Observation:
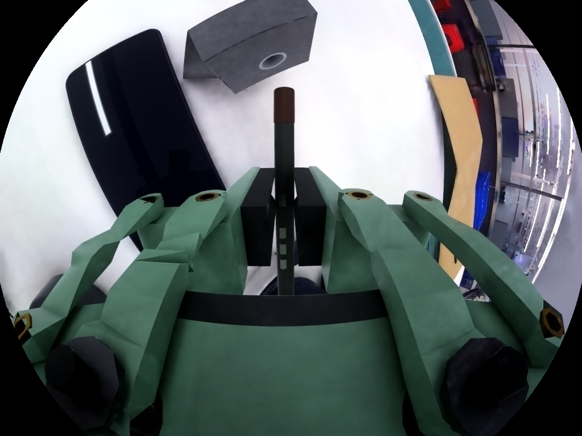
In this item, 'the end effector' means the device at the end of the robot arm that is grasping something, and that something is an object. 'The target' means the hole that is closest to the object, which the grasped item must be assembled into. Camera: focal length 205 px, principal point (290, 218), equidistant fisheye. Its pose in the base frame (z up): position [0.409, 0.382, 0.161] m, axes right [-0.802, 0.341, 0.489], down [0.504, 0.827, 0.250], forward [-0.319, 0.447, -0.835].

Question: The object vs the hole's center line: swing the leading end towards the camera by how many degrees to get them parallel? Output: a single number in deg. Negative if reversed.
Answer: 4.6
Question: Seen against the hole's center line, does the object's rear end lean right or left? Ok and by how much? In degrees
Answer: 25.3 degrees left
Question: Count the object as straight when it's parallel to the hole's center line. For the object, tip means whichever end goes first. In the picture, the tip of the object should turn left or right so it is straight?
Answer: left
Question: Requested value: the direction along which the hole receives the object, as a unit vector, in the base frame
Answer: [0.00, -0.98, -0.21]
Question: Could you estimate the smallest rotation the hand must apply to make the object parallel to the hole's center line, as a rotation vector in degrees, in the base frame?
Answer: [11, -5, 23]
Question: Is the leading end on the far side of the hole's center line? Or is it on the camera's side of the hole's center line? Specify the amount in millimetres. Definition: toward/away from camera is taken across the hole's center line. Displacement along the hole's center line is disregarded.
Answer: 1 mm to the camera's side
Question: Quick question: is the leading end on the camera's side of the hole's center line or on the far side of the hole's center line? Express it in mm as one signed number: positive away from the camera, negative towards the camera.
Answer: -1
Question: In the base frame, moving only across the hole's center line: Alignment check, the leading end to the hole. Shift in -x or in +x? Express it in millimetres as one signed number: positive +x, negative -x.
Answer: -2
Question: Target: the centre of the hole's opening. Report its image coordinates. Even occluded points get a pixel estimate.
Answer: (272, 61)
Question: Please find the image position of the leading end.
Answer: (284, 89)
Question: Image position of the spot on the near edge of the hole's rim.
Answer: (270, 56)
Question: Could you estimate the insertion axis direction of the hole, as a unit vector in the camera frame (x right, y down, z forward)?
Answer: [-0.44, -0.86, -0.26]
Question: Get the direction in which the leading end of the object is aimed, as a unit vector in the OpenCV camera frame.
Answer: [0.00, -0.96, -0.28]
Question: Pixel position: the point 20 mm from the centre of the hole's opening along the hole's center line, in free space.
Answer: (288, 89)
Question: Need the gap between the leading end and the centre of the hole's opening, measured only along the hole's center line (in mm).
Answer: 19
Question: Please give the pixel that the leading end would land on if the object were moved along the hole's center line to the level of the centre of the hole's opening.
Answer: (269, 62)
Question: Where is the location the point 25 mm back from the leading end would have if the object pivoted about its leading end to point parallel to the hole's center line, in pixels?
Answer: (305, 129)
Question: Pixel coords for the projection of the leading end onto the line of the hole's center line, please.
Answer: (288, 87)
